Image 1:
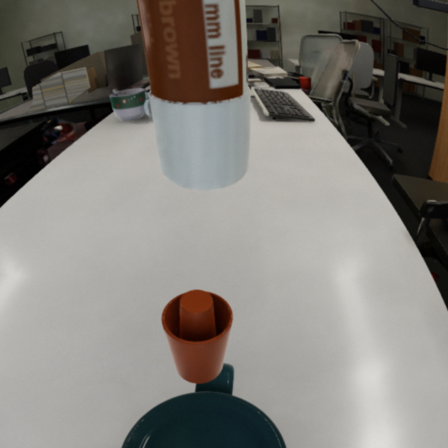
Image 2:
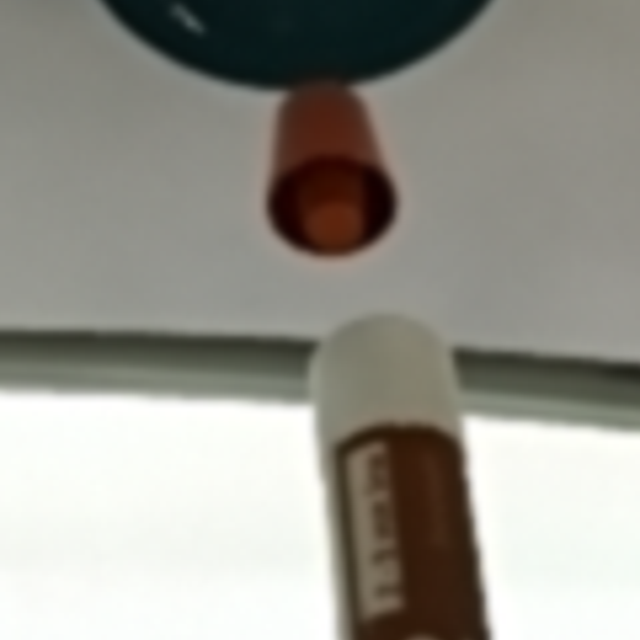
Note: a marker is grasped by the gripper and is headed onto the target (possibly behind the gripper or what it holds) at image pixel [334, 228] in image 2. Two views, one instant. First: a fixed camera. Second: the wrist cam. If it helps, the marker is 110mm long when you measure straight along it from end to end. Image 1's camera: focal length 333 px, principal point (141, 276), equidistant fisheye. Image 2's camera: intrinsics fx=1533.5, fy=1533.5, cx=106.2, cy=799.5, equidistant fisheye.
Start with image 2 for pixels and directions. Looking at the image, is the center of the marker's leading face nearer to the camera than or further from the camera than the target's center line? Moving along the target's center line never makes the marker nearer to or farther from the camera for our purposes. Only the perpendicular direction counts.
Nearer
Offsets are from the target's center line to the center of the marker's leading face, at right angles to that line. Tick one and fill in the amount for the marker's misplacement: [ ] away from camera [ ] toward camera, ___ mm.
Toward camera, 3.7 mm
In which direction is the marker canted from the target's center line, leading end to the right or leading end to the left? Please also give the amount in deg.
1 degree left
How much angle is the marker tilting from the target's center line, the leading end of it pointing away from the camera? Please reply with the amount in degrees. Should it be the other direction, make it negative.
-8
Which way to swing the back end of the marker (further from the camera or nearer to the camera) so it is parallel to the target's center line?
Nearer
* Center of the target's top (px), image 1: (196, 300)
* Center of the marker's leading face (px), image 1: (204, 167)
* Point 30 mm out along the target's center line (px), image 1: (188, 191)
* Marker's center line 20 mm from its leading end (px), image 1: (198, 70)
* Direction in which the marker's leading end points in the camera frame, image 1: [0.14, 0.66, 0.74]
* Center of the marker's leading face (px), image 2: (380, 360)
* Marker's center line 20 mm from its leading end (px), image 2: (397, 490)
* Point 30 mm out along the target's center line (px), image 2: (350, 368)
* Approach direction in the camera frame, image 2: [0.04, -0.85, 0.53]
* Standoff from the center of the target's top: 33.3 mm
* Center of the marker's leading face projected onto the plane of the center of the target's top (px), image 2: (359, 204)
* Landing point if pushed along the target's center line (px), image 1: (209, 289)
